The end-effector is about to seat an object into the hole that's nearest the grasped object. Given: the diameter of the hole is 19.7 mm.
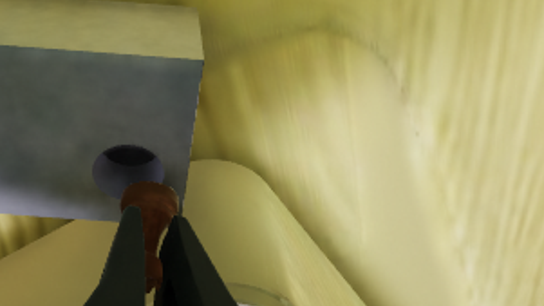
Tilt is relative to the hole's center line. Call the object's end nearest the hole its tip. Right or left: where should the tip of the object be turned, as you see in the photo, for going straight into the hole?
left
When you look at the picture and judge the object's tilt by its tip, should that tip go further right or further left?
The tip should go further left.
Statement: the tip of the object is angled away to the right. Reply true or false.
true
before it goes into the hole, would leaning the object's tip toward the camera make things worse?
yes
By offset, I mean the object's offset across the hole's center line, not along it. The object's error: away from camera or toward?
Away from the camera.
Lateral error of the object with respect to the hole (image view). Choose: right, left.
Right
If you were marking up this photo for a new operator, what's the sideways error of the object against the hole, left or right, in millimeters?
Right, 6.2 mm
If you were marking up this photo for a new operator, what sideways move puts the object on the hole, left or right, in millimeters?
Left, 6.2 mm
